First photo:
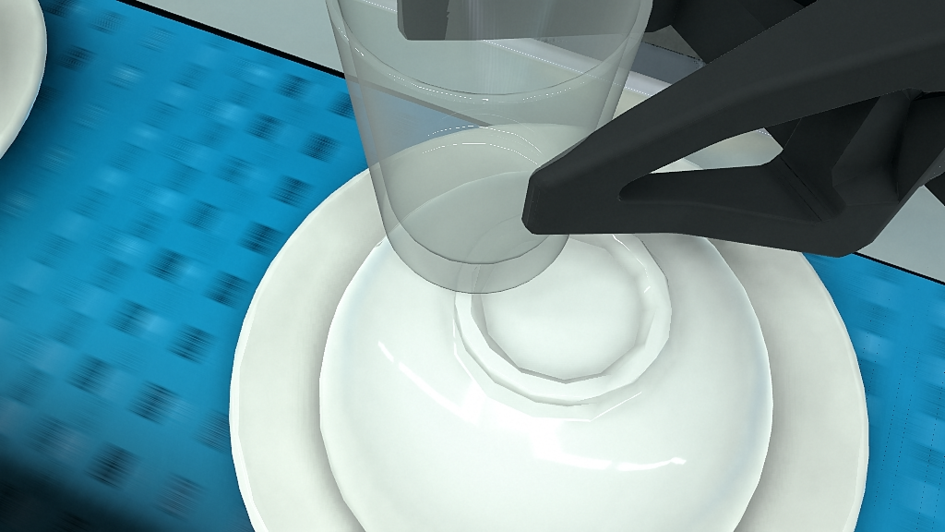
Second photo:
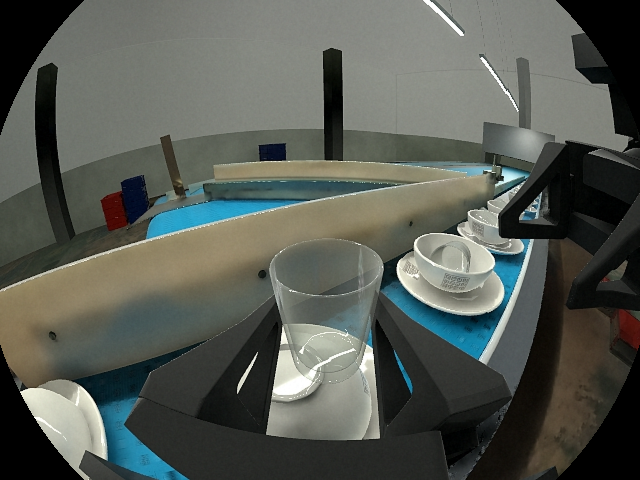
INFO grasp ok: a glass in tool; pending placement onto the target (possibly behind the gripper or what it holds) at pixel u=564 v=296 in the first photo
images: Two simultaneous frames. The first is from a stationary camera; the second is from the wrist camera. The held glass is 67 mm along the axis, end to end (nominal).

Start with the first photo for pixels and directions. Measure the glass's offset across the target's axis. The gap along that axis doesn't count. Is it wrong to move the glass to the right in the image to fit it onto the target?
No
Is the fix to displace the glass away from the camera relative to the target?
No
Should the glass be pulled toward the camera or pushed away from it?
pulled
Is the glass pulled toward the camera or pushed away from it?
pushed
